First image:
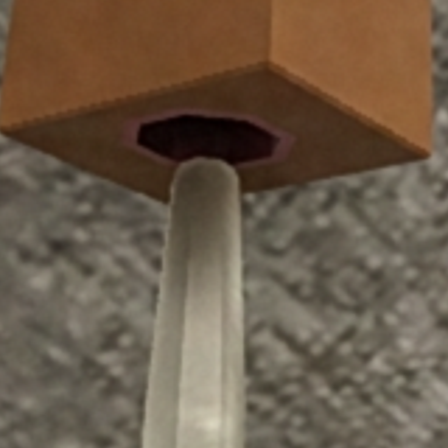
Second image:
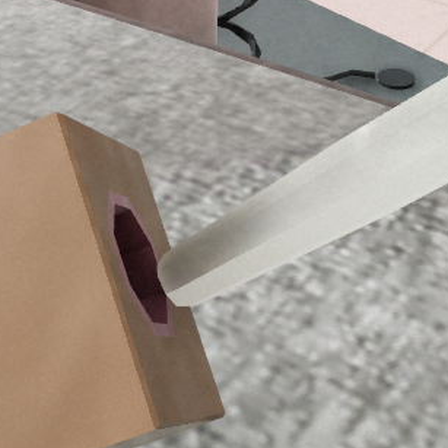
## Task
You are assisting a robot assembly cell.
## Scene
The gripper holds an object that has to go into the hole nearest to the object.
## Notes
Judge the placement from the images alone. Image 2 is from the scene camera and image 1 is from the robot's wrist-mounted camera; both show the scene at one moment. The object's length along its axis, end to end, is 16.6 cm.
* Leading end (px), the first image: (205, 170)
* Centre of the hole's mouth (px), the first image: (207, 141)
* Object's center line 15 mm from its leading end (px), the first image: (199, 297)
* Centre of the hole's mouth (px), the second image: (141, 263)
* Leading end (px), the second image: (170, 285)
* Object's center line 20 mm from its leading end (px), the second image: (310, 206)
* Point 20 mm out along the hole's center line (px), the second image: (296, 205)
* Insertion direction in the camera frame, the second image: [-0.90, 0.38, 0.23]
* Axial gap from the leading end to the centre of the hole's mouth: 0.0017 m
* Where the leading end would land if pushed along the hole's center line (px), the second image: (158, 290)
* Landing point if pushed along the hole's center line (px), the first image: (206, 156)
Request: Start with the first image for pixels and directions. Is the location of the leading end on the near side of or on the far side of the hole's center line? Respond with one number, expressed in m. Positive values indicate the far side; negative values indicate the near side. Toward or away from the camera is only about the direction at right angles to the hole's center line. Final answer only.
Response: 0.0049
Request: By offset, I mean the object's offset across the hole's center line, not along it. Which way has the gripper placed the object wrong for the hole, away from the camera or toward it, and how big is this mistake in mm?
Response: Away from the camera, 4.9 mm.
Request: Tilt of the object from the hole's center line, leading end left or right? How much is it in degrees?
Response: Left, 1°
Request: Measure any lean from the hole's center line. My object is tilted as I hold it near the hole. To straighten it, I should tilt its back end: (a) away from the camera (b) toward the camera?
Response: a
